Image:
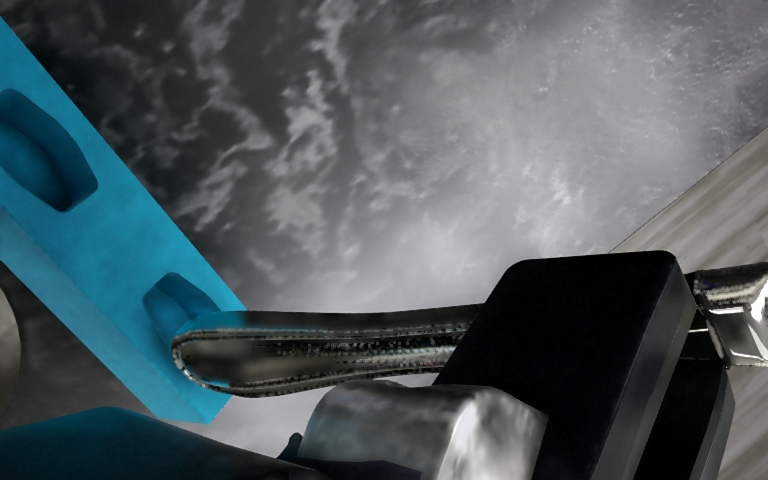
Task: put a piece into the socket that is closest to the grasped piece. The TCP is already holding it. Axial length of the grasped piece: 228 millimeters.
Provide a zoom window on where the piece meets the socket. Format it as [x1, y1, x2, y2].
[40, 120, 400, 480]
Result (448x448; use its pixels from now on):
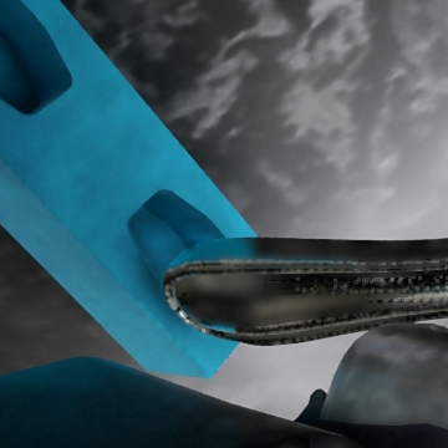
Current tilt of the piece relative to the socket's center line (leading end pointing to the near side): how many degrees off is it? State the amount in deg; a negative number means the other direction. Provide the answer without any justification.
5
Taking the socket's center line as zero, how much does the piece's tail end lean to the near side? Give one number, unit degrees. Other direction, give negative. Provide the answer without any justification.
-5
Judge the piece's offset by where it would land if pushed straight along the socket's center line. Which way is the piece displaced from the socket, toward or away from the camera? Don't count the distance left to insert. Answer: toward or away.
toward
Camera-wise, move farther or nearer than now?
Farther
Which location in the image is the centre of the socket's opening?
(190, 254)
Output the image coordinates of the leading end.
(183, 297)
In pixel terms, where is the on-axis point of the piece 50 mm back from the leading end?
(374, 282)
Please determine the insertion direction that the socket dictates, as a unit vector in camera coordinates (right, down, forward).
[-0.68, 0.15, 0.71]
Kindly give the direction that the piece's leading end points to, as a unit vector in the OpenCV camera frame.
[-0.74, 0.17, 0.65]
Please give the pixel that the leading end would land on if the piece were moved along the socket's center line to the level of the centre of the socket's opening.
(176, 297)
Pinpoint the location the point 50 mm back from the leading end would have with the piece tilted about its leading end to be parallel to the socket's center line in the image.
(351, 291)
